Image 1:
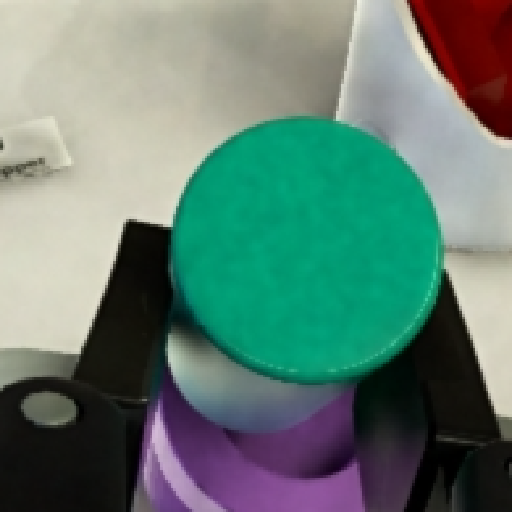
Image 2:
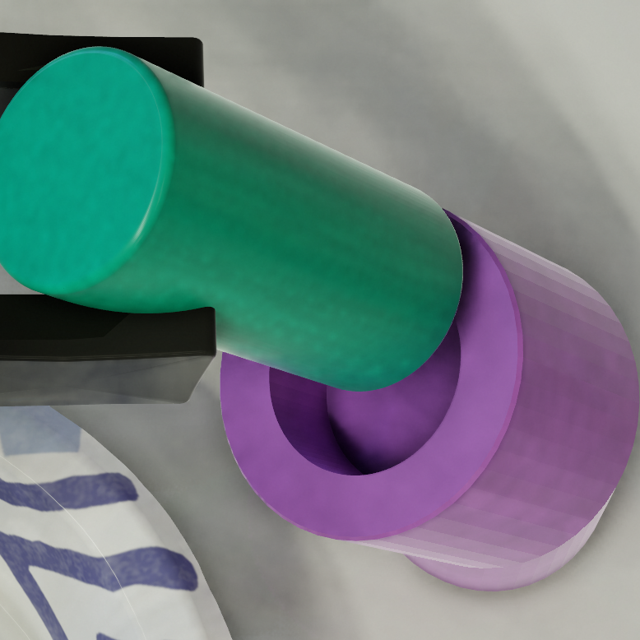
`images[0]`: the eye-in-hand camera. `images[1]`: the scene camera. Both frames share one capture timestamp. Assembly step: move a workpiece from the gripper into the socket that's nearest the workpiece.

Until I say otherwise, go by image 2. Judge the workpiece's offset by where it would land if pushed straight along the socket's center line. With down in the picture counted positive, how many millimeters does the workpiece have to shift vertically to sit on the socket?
10.2 mm

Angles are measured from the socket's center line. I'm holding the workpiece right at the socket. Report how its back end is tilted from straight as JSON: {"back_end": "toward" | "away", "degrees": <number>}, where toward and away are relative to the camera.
{"back_end": "away", "degrees": 4}

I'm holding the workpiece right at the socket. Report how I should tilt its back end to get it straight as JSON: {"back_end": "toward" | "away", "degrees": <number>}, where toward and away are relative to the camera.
{"back_end": "toward", "degrees": 4}

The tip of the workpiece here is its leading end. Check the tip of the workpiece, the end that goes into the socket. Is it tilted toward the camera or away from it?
Toward the camera
